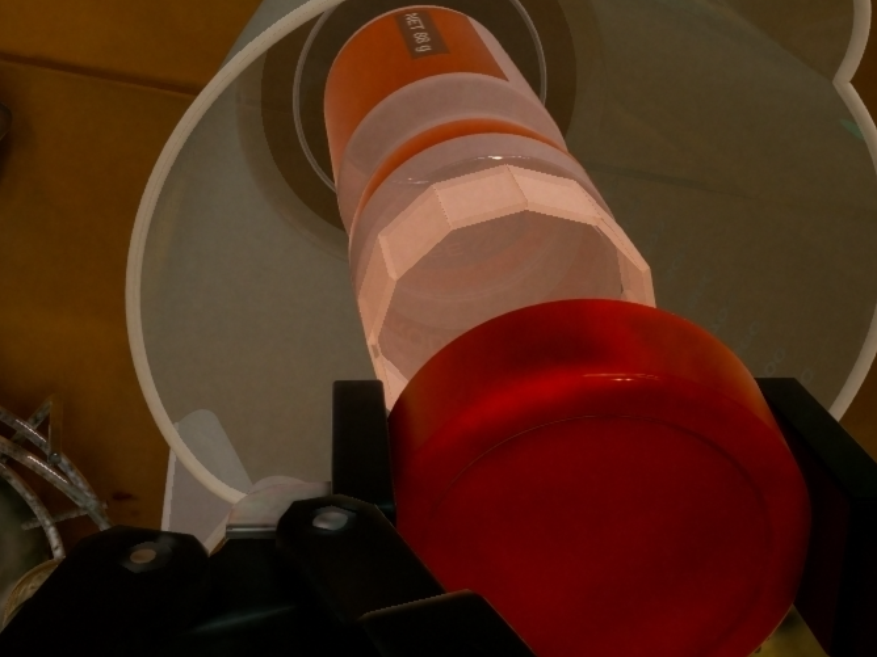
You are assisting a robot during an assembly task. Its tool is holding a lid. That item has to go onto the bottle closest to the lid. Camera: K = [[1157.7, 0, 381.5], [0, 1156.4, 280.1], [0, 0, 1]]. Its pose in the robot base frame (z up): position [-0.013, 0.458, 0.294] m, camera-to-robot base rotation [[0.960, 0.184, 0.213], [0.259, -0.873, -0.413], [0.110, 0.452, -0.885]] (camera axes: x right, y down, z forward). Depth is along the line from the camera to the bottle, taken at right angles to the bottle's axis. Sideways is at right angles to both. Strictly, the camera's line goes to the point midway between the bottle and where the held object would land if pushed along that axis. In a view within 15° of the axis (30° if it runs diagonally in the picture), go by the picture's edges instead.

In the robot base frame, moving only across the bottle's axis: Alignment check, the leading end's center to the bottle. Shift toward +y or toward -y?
+y

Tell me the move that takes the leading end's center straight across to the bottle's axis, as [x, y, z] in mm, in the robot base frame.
[-1.6, 1.8, 0.0]

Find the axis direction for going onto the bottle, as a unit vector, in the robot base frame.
[0.00, 0.00, -1.00]

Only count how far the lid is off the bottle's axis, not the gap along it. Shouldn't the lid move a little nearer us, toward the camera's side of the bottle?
Yes

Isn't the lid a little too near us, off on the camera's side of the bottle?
No

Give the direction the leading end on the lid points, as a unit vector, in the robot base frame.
[0.11, 0.01, -0.99]

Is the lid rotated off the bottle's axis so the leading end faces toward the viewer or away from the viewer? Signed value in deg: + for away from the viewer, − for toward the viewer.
3

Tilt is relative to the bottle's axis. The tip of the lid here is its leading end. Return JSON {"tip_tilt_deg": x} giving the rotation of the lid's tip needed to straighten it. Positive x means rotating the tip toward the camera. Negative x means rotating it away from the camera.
{"tip_tilt_deg": 3}

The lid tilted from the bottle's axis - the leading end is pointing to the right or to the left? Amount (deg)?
Right, 5°

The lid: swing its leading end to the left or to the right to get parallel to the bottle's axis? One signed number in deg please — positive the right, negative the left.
-5

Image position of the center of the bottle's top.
[515, 339]

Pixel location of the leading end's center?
[573, 471]

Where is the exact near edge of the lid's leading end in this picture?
[505, 309]

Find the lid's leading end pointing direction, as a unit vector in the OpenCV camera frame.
[0.00, -0.44, 0.90]

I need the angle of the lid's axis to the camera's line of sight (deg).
36°

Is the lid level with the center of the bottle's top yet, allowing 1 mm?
No

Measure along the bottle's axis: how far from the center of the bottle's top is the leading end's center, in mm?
33.2 mm

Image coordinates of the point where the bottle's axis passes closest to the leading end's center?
[566, 459]

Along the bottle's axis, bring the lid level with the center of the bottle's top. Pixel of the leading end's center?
[521, 350]

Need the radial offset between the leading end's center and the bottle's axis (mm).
2.4 mm
